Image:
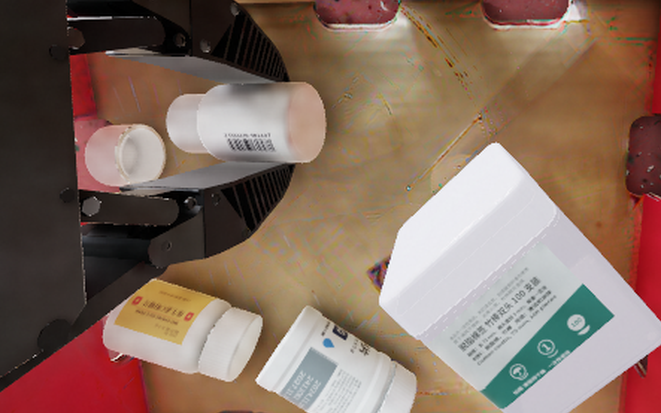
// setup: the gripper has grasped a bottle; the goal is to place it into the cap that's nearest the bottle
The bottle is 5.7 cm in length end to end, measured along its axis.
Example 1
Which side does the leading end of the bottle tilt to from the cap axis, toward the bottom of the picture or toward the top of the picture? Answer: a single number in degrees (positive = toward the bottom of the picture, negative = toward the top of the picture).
-1
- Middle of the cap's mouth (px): [142, 155]

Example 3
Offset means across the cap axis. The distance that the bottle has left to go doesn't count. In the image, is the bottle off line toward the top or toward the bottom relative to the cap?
Toward the top

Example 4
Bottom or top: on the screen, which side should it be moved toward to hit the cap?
bottom

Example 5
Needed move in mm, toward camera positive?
-12.1 mm

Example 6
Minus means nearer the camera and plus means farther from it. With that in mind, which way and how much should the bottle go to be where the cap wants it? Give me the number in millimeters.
+12.1 mm

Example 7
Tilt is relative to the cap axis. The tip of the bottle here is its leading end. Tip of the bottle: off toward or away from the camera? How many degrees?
Away, 8°

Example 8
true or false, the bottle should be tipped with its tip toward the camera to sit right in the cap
true
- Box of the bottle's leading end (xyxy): [166, 94, 213, 152]
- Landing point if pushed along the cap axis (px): [119, 124]
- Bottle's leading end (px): [191, 123]
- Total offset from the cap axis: 19.0 mm
